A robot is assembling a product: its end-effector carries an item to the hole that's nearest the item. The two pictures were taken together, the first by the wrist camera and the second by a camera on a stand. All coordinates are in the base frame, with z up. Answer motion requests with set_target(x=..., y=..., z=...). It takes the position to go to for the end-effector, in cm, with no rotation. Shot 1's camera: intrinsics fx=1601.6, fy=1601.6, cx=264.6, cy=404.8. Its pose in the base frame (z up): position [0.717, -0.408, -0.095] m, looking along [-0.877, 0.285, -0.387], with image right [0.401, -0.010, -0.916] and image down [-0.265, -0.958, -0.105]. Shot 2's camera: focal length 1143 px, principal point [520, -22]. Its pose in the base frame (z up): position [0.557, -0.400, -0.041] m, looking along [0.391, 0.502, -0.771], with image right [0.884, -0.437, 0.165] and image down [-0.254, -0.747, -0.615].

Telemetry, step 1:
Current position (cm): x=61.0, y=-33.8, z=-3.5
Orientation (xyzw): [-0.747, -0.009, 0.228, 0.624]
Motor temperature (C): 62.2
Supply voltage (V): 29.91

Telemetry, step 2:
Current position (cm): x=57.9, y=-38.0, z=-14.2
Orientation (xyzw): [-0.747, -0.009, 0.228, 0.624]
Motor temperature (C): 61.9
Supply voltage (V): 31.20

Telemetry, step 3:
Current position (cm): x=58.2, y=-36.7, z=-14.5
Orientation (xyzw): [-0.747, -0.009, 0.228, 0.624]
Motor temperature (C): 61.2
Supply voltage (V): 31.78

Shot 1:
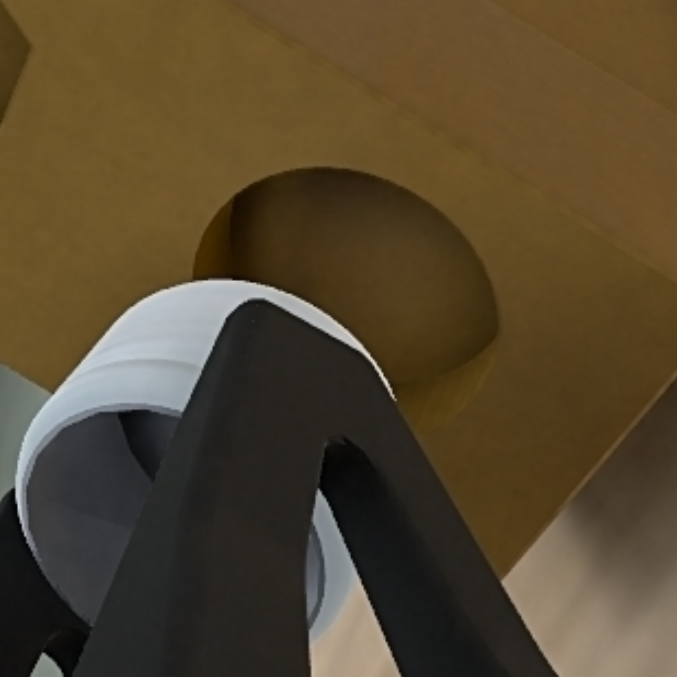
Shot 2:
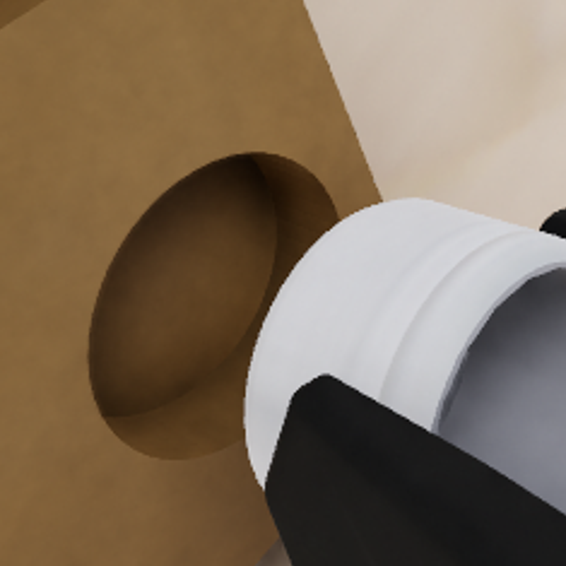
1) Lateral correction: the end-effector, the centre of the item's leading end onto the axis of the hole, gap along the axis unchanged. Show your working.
Now at x=58.2, y=-36.7, z=-14.5
Move by x=0.1, y=-0.1, z=-0.2
x: 58.2 + 0.1 = 58.3
y: -36.7 - 0.1 = -36.8
z: -14.5 - 0.2 = -14.7
So: set_target(x=58.3, y=-36.8, z=-14.7)

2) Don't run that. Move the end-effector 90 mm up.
set_target(x=58.2, y=-36.7, z=-5.5)
